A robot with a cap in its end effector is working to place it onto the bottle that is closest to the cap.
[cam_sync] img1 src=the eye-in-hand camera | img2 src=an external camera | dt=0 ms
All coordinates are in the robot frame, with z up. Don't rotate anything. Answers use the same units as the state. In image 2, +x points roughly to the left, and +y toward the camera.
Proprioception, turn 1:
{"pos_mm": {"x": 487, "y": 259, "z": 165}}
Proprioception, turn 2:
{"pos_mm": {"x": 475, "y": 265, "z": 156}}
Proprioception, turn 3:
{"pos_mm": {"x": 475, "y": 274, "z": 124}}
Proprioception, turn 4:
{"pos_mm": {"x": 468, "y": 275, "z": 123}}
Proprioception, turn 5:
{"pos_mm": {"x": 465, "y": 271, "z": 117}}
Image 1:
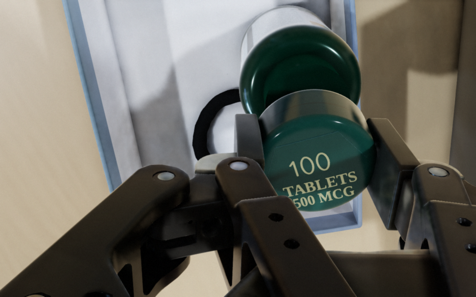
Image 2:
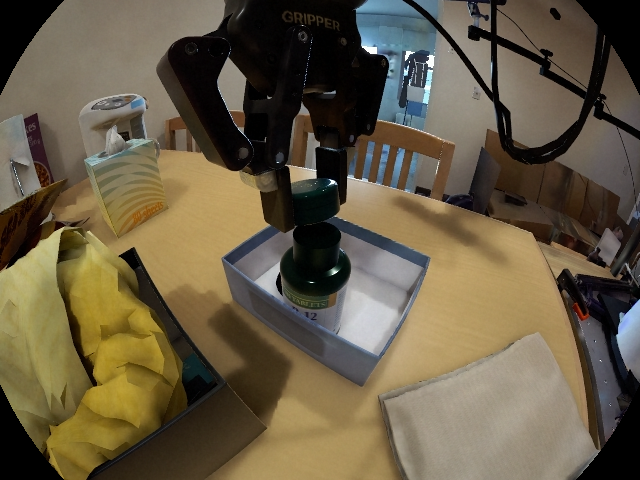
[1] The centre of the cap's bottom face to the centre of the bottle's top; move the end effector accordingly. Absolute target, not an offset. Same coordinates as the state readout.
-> {"x": 459, "y": 276, "z": 105}
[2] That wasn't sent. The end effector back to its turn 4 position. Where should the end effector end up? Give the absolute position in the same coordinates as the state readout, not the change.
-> {"x": 468, "y": 275, "z": 123}
